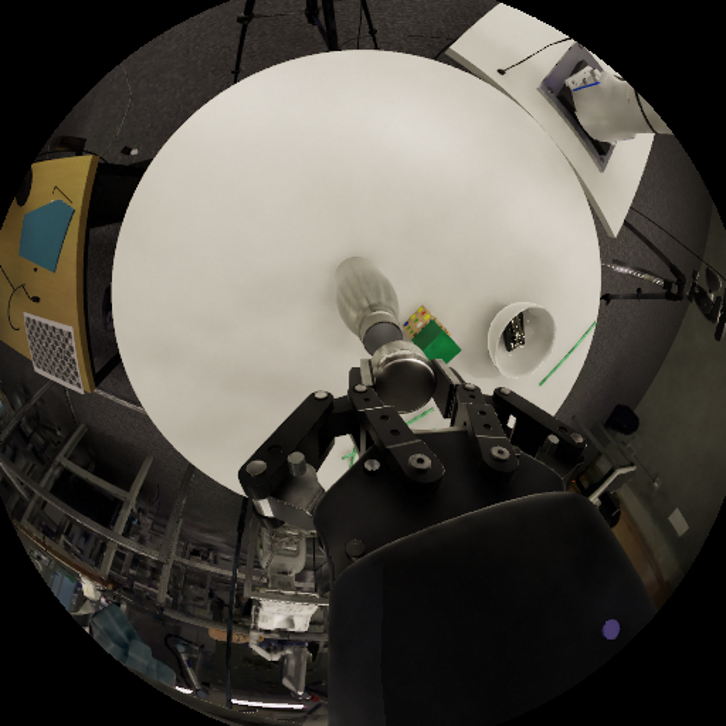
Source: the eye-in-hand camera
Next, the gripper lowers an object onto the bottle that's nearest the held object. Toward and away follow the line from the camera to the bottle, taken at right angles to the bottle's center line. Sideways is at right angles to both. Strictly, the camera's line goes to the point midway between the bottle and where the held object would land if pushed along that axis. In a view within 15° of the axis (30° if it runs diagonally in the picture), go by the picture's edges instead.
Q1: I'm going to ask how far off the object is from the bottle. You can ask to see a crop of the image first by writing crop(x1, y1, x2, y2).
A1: crop(300, 280, 450, 430)
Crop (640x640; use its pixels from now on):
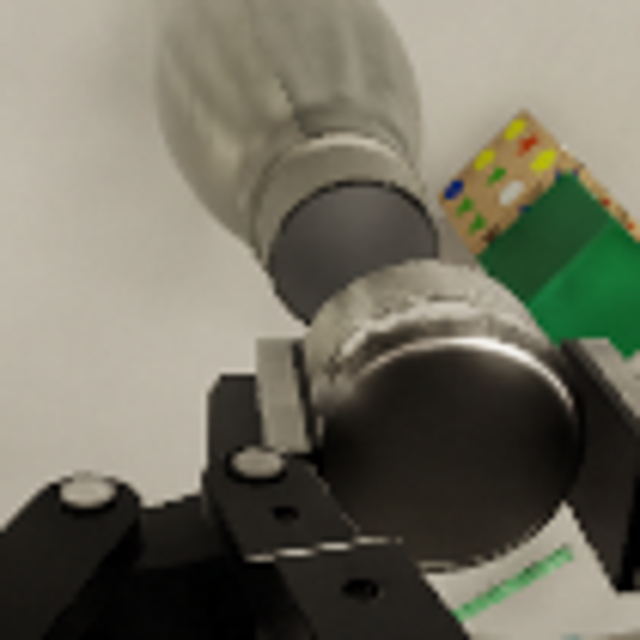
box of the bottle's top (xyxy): [268, 178, 440, 335]
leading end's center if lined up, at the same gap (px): (406, 375)
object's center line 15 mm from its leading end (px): (436, 423)
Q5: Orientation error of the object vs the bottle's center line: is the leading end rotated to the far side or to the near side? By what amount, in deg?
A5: far side, 9°
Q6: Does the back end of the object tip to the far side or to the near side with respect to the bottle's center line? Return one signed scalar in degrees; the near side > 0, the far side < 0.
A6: 9
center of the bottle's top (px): (355, 259)
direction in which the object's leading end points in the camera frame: [-0.06, -0.37, 0.93]
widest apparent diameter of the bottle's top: 176 px
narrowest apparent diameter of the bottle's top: 153 px
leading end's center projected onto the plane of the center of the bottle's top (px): (365, 265)
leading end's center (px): (417, 381)
